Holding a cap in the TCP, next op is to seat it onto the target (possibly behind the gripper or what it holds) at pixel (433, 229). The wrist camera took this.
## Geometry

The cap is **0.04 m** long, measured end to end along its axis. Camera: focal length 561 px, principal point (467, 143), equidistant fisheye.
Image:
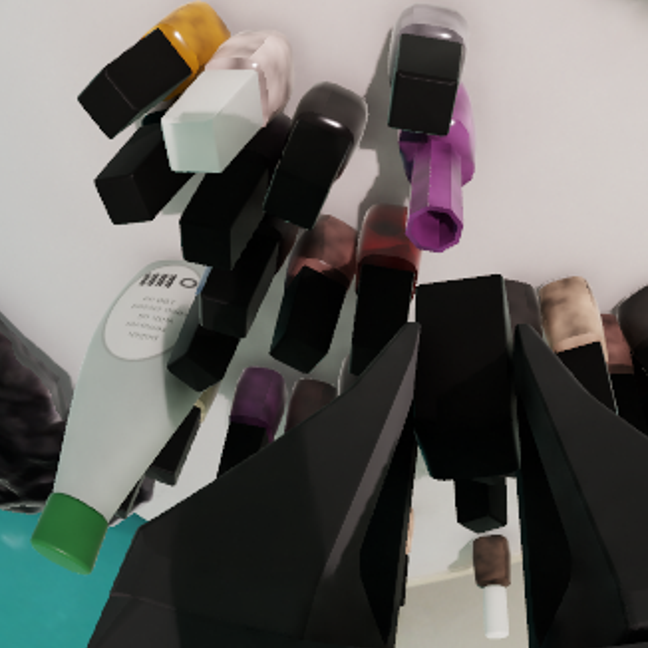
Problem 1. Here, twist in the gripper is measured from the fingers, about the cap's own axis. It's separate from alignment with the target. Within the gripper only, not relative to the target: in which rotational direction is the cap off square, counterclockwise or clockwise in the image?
Counterclockwise
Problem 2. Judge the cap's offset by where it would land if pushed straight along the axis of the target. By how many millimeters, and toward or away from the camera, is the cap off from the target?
6.0 mm away from the camera.
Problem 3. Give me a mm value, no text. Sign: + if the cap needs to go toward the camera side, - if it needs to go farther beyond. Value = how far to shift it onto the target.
6.0
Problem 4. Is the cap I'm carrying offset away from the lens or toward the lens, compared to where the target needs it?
It's offset away from the lens.
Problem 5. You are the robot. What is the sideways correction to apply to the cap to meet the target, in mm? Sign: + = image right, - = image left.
-7.4 mm
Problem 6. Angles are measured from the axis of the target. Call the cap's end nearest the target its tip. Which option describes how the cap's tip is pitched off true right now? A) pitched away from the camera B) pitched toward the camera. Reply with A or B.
A
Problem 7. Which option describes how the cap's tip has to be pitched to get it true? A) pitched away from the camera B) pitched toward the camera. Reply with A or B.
B
